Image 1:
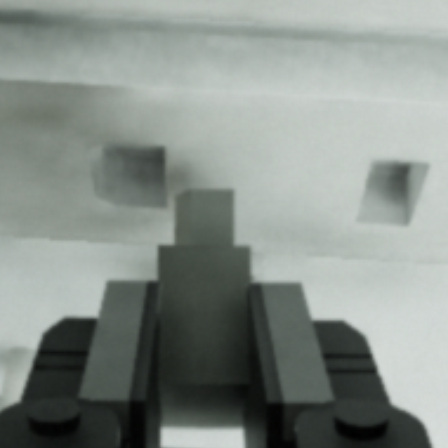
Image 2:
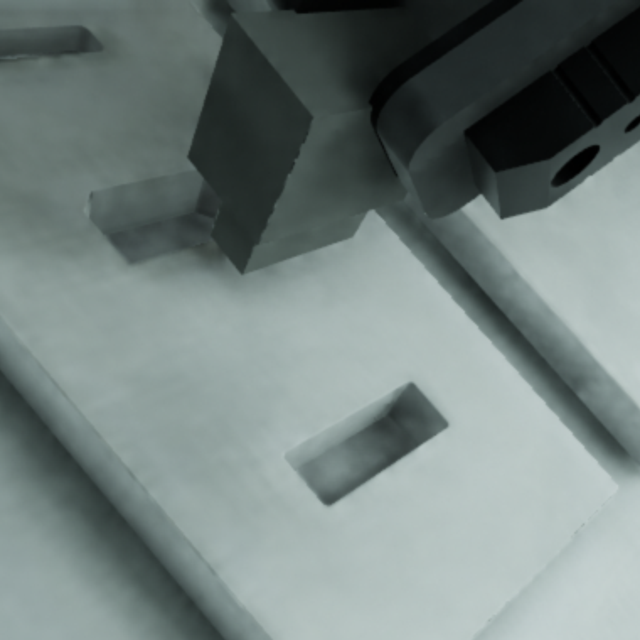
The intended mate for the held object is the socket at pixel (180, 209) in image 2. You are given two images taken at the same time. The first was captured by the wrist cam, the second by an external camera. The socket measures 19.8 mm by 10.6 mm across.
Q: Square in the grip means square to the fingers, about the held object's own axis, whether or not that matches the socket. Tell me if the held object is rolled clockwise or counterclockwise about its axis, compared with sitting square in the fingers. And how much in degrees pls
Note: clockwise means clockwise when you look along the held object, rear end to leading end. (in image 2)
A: 0 degrees
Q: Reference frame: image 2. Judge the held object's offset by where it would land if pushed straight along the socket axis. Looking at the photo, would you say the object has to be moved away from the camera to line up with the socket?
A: Yes
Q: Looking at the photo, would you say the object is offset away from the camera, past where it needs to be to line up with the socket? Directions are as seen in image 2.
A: No
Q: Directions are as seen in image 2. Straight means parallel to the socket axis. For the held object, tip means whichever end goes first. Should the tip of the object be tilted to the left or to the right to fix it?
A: The tip should be tilted to the right.
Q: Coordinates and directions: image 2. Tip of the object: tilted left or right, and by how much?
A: Left by 2°
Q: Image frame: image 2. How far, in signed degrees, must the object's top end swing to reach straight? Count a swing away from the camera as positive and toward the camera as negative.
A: +3°
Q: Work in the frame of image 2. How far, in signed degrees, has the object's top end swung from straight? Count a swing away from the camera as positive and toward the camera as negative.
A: -3°
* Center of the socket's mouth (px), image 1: [129, 177]
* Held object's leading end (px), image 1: [204, 214]
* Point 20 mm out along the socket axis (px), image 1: [114, 310]
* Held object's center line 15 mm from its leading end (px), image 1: [203, 319]
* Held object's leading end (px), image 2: [281, 229]
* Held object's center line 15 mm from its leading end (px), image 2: [323, 141]
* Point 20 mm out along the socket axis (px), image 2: [213, 77]
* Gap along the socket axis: 7.0 mm
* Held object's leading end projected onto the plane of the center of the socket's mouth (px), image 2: [266, 267]
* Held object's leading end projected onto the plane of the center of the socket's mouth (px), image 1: [207, 169]
